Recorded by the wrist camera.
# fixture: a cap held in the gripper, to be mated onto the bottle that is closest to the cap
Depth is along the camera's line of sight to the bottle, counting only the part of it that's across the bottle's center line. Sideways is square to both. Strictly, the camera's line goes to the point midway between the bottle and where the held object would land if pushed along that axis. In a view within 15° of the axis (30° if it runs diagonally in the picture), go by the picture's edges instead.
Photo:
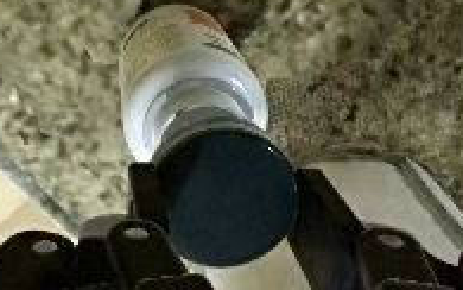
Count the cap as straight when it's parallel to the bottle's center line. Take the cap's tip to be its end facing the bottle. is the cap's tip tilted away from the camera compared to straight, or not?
yes
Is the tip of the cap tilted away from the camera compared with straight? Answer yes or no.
yes
